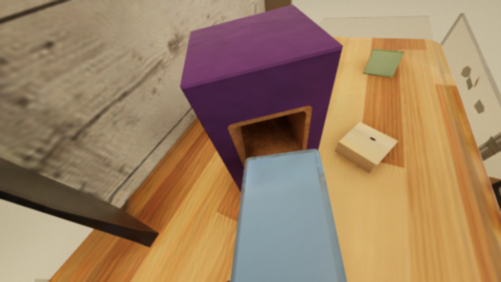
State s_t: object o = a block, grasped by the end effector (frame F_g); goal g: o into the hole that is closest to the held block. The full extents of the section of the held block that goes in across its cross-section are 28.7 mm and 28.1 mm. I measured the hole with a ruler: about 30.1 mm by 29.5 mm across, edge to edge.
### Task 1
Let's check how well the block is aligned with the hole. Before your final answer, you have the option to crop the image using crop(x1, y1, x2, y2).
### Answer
crop(190, 52, 420, 282)
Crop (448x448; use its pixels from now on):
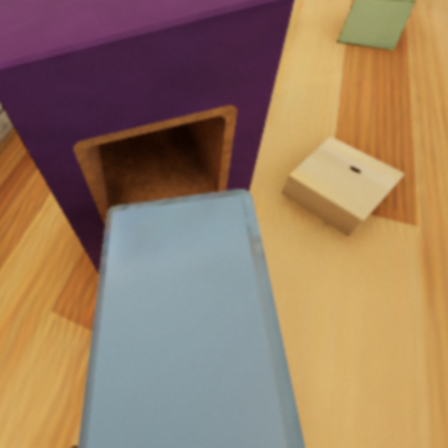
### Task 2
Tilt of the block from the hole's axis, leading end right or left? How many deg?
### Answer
13 deg right
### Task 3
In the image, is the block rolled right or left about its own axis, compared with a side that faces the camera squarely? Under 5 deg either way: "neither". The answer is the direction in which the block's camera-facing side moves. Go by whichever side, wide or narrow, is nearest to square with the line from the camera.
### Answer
Left
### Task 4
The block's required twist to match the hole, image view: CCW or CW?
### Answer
CW
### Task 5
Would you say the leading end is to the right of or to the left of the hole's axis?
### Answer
Right
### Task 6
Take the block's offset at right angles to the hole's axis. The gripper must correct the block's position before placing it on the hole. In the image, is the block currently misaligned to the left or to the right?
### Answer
To the right
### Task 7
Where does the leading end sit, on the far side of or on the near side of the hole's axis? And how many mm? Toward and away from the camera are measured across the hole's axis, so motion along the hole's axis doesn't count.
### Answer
4.4 mm to the far side
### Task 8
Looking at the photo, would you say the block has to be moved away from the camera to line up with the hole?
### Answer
No
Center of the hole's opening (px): [160, 176]
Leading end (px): [186, 228]
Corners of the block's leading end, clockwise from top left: [105, 202], [250, 182], [256, 250], [144, 259]
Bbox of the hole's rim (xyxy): [83, 114, 226, 221]
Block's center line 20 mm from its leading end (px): [192, 324]
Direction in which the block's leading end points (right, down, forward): [0.08, -0.78, 0.62]
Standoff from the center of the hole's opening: 12.7 mm
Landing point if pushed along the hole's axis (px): [172, 183]
